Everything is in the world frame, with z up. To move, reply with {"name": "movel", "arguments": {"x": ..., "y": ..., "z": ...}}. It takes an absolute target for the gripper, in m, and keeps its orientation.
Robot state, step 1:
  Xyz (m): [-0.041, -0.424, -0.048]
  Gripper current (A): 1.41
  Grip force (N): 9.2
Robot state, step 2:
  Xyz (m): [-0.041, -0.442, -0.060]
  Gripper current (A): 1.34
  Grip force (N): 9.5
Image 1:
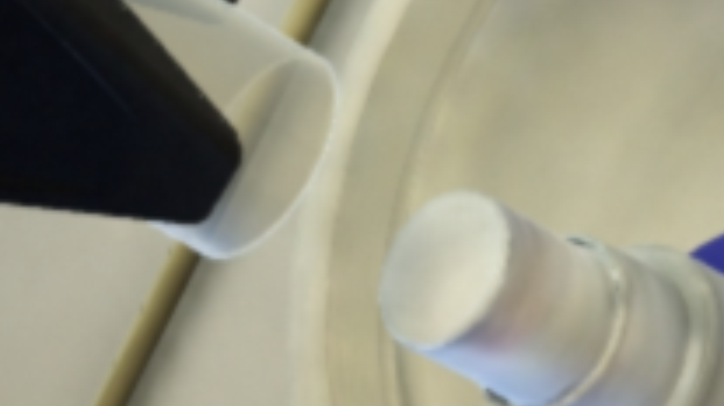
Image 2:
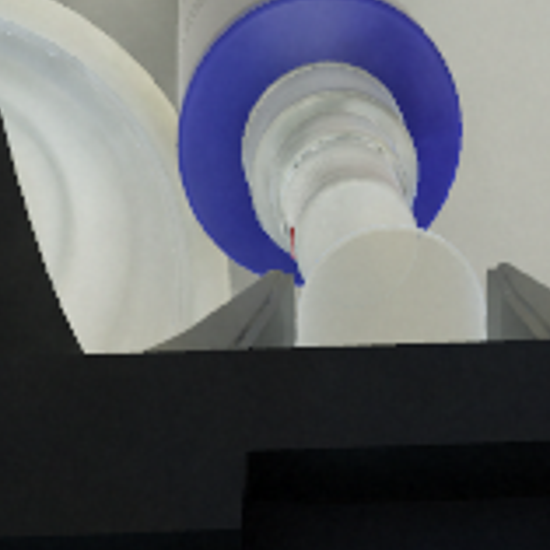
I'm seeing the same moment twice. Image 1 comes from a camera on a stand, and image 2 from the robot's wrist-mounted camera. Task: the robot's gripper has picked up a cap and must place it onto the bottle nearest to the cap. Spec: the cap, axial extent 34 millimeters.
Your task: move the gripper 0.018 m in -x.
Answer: {"name": "movel", "arguments": {"x": -0.059, "y": -0.442, "z": -0.060}}

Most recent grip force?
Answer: 9.5 N

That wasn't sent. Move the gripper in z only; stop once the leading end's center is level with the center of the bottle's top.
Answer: {"name": "movel", "arguments": {"x": -0.041, "y": -0.442, "z": -0.089}}

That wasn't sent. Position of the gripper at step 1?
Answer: [-0.041, -0.424, -0.048]
